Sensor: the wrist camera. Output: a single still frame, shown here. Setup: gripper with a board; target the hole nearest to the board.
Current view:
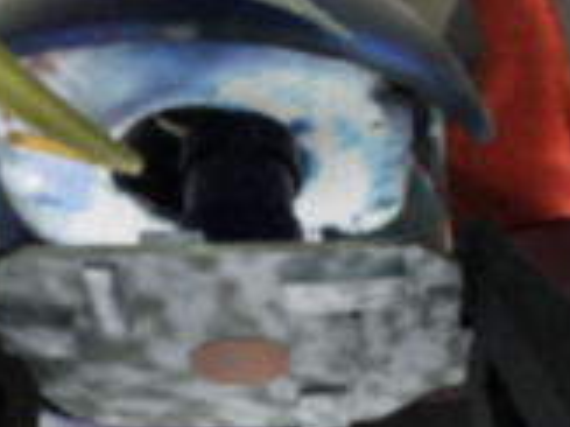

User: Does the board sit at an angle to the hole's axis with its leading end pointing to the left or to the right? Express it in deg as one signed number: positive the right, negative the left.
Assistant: 1

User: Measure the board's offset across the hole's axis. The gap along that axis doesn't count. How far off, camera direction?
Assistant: 4.0 mm too close to the camera.

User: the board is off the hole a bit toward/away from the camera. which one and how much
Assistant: toward, 4.0 mm
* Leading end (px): [240, 150]
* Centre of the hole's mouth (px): [198, 168]
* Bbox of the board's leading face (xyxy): [181, 107, 299, 190]
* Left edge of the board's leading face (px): [180, 148]
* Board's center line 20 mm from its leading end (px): [239, 266]
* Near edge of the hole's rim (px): [197, 106]
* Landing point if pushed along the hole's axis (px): [240, 149]
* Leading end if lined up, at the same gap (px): [198, 169]
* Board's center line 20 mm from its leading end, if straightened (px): [242, 267]
